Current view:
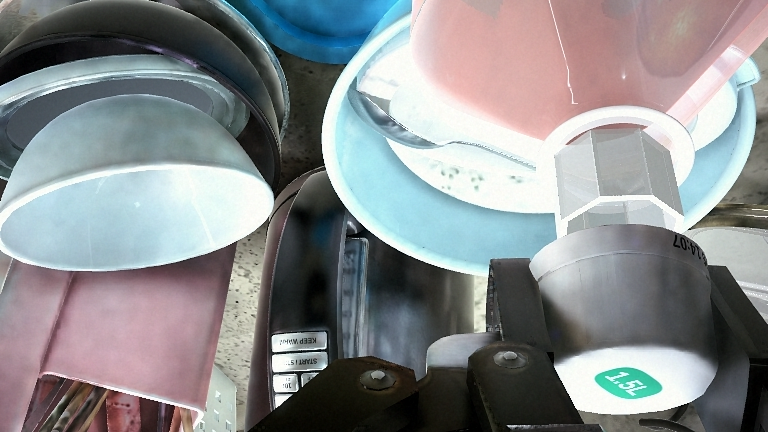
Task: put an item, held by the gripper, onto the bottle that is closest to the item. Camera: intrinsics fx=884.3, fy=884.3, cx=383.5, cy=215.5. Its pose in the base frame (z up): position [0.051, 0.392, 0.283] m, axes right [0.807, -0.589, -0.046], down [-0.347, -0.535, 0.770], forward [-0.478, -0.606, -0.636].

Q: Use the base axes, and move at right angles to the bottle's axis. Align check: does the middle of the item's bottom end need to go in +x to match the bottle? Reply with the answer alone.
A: No

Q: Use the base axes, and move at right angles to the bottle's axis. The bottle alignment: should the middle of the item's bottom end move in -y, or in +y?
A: -y

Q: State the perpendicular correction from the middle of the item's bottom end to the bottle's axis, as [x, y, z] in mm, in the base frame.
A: [-2.2, -11.4, 0.0]

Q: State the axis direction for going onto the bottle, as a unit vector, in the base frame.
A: [0.00, 0.00, -1.00]

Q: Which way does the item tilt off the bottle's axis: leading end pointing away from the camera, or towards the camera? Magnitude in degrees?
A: 6° towards

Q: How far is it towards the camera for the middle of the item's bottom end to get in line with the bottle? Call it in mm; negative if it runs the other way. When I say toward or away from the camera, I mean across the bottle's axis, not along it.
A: -11

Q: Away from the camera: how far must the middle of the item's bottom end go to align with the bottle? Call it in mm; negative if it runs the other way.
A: +11

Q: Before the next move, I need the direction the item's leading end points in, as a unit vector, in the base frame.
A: [0.06, 0.08, -0.99]

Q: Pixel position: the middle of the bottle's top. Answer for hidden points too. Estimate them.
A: (619, 234)

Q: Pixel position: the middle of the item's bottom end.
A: (615, 269)

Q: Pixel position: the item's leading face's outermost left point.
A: (528, 278)

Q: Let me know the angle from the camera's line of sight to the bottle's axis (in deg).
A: 52

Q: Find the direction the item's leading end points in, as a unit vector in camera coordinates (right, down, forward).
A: [0.05, -0.83, 0.55]

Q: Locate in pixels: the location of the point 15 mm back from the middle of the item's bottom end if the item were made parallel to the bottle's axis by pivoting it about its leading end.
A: (626, 341)

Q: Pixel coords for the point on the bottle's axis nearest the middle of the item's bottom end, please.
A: (630, 303)

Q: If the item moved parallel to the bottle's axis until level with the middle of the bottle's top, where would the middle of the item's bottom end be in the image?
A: (604, 199)
